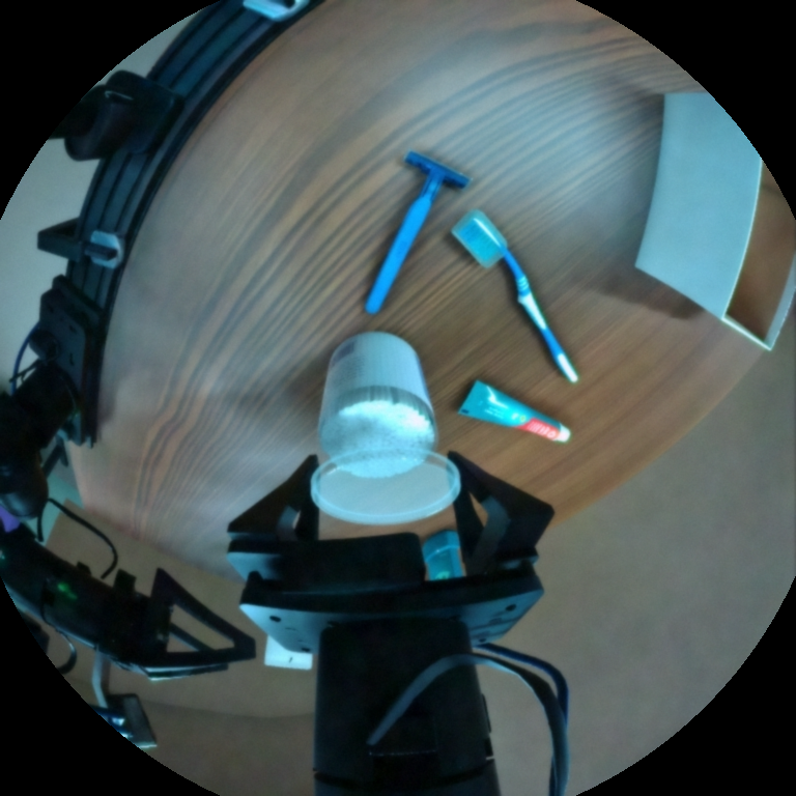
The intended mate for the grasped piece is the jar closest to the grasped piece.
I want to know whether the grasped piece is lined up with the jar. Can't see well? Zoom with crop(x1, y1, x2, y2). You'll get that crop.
crop(280, 330, 480, 530)
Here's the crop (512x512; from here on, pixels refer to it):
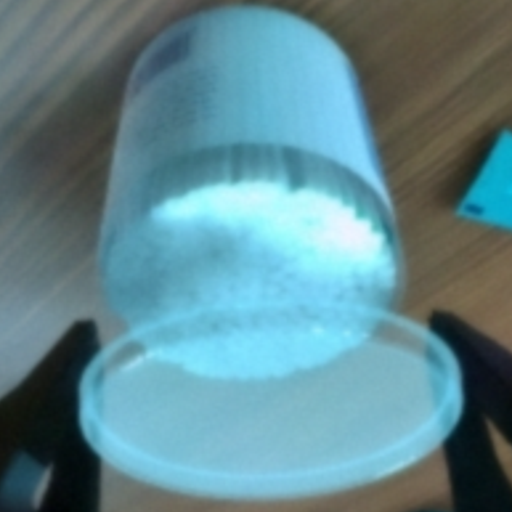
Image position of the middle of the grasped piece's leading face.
(271, 406)
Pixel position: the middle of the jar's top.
(251, 295)
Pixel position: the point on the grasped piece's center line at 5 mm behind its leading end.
(272, 427)
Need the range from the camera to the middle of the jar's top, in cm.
18.5 cm
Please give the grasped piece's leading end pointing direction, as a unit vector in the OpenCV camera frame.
[-0.07, -0.71, 0.70]
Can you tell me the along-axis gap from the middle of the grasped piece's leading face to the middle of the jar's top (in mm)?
32.1 mm
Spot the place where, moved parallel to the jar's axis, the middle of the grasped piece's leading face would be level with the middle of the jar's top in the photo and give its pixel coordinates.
(263, 295)
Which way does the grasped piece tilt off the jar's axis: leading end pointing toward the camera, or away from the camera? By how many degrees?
Toward, 6.3°
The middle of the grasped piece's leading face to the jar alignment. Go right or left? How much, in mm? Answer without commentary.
Left, 2.9 mm
